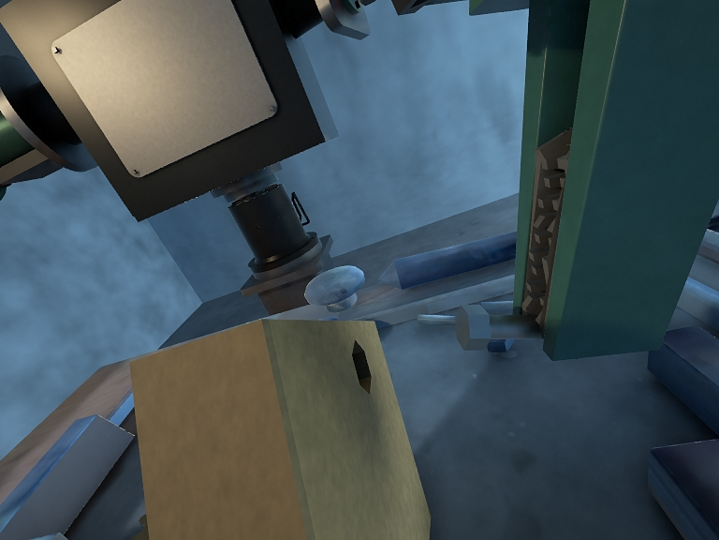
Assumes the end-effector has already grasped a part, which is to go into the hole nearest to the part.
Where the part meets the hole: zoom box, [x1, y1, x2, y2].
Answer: [310, 210, 610, 510]
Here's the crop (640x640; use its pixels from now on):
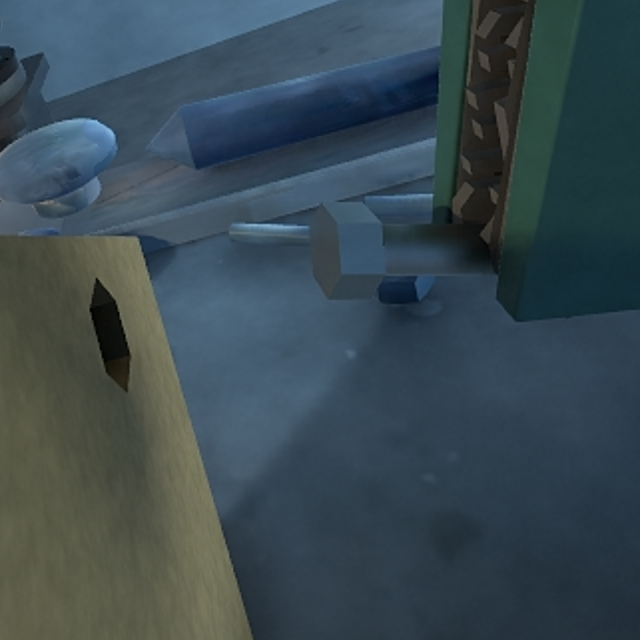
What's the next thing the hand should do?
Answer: Tilt the part's rear end 14.4 deg toward the top of the picture and 17.9 deg to the near side, pivoting on its leading end. Shift the part 2.6 mm toward the bottom of the picture and 6.7 mm to the near side. Then slide it straight in.
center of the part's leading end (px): (324, 250)
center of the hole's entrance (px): (111, 334)
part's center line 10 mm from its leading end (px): (408, 249)
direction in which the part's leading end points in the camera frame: [-1.00, 0.00, -0.04]
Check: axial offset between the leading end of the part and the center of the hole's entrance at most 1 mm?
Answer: no
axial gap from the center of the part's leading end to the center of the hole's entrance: 25.7 mm
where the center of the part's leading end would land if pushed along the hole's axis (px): (119, 307)
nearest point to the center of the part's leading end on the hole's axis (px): (334, 272)
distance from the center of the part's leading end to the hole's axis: 7.2 mm
